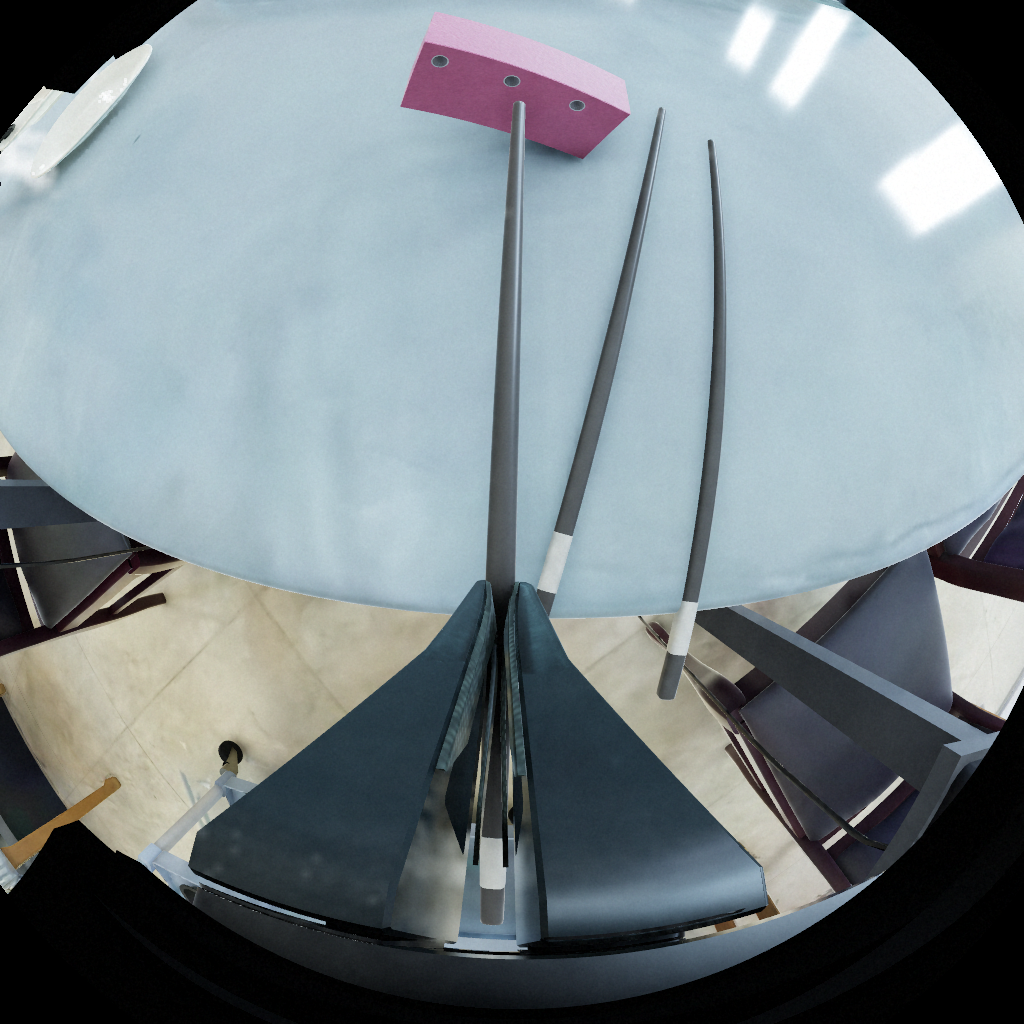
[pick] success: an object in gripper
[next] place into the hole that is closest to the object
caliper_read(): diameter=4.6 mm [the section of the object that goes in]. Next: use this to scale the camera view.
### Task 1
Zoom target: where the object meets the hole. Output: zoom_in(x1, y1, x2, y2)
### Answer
zoom_in(460, 40, 570, 150)
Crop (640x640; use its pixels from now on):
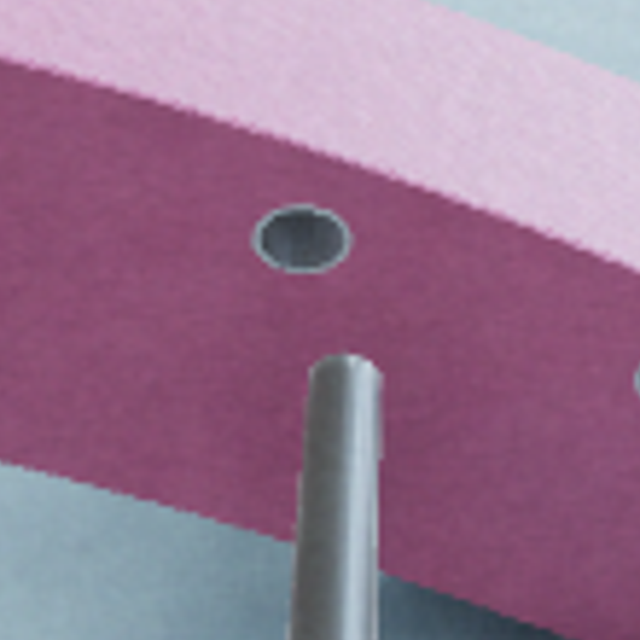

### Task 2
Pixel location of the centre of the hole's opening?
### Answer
[302, 240]

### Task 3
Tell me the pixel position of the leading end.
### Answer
[344, 371]

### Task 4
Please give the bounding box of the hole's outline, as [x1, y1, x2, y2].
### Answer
[259, 210, 344, 268]

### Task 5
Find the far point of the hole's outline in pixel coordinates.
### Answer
[300, 269]

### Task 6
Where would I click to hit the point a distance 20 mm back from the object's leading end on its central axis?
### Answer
[335, 548]

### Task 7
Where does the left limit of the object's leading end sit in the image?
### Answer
[307, 369]

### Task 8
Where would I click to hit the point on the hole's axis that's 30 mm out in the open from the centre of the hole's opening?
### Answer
[285, 498]

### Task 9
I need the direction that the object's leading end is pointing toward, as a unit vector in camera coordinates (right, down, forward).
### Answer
[0.03, -1.00, 0.03]

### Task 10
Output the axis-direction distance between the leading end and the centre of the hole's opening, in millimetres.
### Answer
19.4 mm

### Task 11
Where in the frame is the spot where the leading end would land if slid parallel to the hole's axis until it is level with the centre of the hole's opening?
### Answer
[351, 213]

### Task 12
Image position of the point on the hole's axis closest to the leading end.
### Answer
[291, 399]

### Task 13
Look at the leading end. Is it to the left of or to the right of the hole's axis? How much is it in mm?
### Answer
right, 3.1 mm

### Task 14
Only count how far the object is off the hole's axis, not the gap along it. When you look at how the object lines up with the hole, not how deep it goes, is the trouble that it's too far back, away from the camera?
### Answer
No

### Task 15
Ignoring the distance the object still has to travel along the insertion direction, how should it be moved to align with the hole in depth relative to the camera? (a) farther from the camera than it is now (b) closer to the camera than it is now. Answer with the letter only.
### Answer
a

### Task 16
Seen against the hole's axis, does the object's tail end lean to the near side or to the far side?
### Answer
near side

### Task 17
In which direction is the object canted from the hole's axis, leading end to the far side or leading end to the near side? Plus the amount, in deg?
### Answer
far side, 4 degrees
